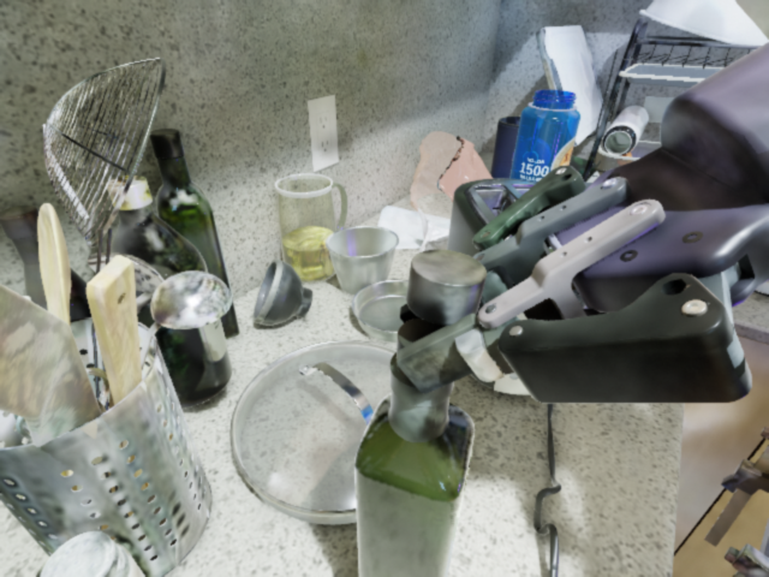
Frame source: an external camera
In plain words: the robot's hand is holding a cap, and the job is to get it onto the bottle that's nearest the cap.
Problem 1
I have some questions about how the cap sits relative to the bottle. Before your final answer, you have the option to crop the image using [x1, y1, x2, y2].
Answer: [340, 250, 500, 410]
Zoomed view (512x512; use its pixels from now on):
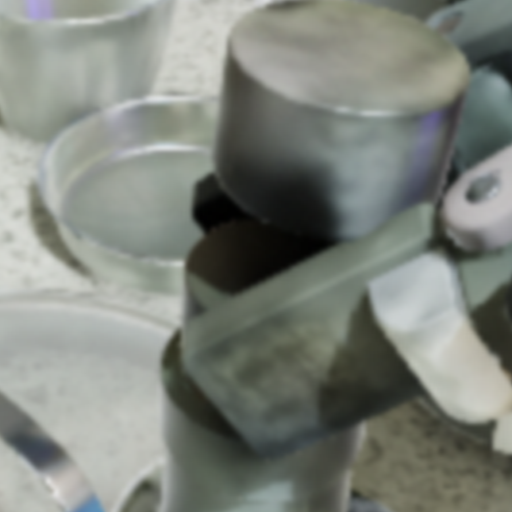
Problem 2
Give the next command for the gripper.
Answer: Swing the cap's tail end 5° to the left and 3° nearer to the camera, pivoting on its bottom. Move the cap 5.5 mm to the left and 1.5 mm nearer to the camera. Then guide it straight on.
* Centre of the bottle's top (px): [273, 270]
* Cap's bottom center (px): [323, 177]
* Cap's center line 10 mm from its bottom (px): [337, 112]
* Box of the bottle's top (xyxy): [184, 216, 364, 331]
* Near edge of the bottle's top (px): [266, 332]
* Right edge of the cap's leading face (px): [438, 196]
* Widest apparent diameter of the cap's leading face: 230 px
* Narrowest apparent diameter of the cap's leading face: 121 px
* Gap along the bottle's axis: 15.2 mm
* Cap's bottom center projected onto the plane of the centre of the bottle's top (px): [314, 268]
